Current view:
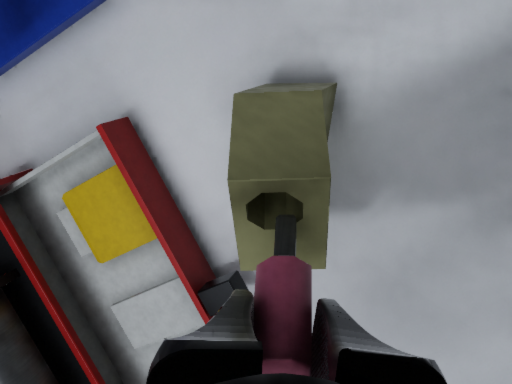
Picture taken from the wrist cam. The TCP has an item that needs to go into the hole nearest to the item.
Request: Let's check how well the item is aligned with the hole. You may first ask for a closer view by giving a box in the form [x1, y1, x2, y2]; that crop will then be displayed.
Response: [160, 134, 410, 384]
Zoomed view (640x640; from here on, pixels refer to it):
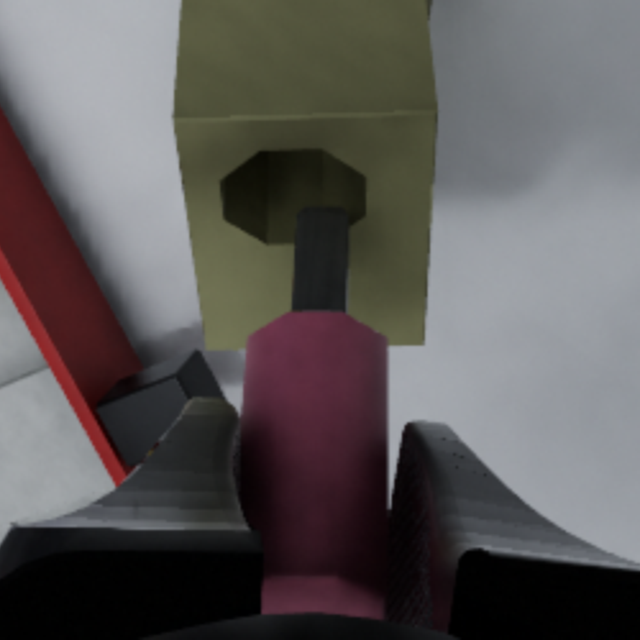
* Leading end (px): (324, 217)
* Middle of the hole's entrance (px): (293, 198)
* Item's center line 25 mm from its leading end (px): (318, 352)
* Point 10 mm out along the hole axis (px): (294, 249)
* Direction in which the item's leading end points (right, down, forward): [0.07, -0.75, 0.66]

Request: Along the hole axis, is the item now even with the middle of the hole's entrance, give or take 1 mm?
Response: Yes
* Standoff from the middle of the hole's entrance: 0.2 mm

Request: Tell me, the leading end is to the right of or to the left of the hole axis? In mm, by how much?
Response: Right, 4.7 mm

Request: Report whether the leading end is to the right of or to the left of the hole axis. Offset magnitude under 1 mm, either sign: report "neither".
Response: Right

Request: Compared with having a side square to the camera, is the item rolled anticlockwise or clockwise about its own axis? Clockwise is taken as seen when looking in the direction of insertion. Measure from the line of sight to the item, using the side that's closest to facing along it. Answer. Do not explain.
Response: Anticlockwise

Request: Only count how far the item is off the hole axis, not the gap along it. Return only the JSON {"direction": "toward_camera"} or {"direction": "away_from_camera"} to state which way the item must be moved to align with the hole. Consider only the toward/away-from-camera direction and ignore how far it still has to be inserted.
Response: {"direction": "toward_camera"}

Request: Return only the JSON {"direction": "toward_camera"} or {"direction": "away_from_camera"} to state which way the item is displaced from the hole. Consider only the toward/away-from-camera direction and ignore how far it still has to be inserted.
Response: {"direction": "away_from_camera"}

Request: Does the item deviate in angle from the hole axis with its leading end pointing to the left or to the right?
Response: Right

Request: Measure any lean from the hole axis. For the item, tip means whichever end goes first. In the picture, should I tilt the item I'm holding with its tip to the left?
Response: Yes

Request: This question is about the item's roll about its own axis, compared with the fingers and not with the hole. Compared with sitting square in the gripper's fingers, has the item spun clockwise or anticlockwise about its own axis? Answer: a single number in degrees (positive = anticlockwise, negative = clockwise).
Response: 7
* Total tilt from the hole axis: 3°
